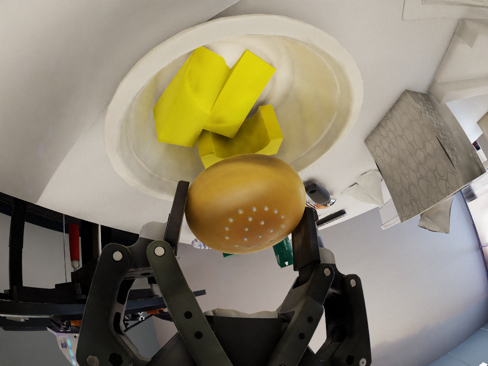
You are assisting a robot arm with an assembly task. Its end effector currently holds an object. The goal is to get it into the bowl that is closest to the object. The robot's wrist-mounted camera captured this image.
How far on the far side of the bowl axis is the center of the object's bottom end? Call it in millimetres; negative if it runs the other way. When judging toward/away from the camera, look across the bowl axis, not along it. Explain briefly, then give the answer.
Leading end at [245, 204], bowl at [244, 147]
Gap along the axis ≈ 27.3 mm
Pushed straight in, it lands at [235, 167]
Its miss has a component of 16.2 px away from the camera
Scale that way ≈ 0.83 px/mm
Offset = 16.2 / 0.83 = 19.5 mm
=> 19.5

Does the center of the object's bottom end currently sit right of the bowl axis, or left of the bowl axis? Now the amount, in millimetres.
Left, 9.3 mm

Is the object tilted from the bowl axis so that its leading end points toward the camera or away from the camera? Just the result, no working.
Away

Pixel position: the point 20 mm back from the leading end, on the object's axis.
[251, 229]

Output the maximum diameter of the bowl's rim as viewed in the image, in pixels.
240 px

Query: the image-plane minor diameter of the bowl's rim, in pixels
152 px

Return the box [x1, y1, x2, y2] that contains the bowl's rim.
[119, 35, 352, 198]

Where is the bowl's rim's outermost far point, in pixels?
[255, 191]

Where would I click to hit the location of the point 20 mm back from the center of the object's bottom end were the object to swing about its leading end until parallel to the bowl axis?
[254, 236]
